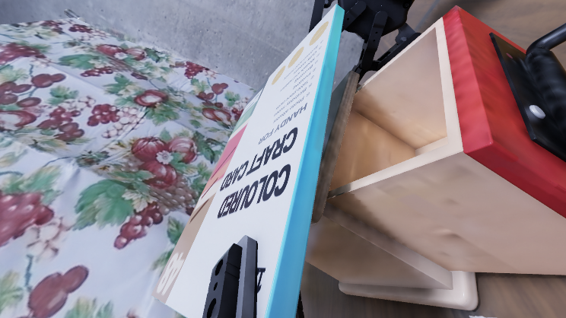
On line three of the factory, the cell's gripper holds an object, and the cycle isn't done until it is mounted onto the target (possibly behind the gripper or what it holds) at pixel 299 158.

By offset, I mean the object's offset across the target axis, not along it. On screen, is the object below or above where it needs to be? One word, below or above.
below
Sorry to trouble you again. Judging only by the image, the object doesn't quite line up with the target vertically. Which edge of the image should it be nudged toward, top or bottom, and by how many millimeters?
Top, 8 mm
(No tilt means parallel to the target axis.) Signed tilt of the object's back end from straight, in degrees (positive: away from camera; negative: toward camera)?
-15°
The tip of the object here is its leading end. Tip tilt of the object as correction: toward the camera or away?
As correction, the tip should be tilted 15° toward the camera.
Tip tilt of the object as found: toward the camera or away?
As found, the tip is tilted 15° away from the camera.
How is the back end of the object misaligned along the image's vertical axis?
Tilted up
